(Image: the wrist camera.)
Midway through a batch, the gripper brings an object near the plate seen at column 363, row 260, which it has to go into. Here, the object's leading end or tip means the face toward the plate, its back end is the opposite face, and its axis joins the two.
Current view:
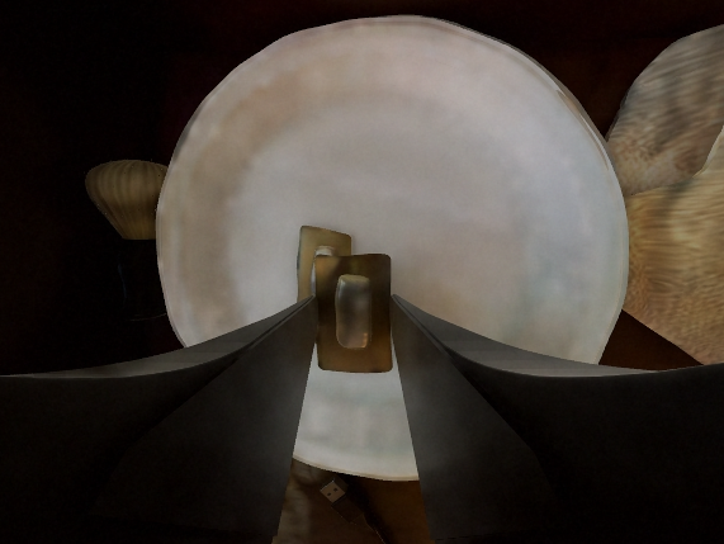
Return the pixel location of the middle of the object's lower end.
x=352, y=314
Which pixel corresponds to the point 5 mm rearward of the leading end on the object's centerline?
x=352, y=320
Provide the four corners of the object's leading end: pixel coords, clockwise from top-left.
x=309, y=254, x=390, y=251, x=392, y=371, x=318, y=372
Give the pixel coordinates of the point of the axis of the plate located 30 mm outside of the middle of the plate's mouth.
x=357, y=267
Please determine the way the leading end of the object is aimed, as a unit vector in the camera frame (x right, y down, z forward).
[0.04, -0.17, 0.98]
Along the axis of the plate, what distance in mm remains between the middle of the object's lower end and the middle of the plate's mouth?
Can't tell exactly from nearly end-on: about 16 to 31 mm. A look from the side would settle it.
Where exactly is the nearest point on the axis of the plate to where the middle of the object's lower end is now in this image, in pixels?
x=359, y=265
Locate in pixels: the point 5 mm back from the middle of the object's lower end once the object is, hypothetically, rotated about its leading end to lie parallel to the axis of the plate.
x=351, y=318
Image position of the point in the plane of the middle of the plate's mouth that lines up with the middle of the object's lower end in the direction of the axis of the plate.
x=357, y=302
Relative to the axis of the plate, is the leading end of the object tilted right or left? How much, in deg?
6 degrees left
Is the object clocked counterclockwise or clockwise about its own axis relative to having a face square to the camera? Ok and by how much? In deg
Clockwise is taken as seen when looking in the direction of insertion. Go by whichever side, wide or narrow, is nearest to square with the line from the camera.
6 degrees counterclockwise
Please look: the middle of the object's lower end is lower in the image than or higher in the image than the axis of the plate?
Lower
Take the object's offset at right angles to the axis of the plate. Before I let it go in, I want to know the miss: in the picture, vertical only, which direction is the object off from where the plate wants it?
Down
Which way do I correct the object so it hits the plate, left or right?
right
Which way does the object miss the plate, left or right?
left
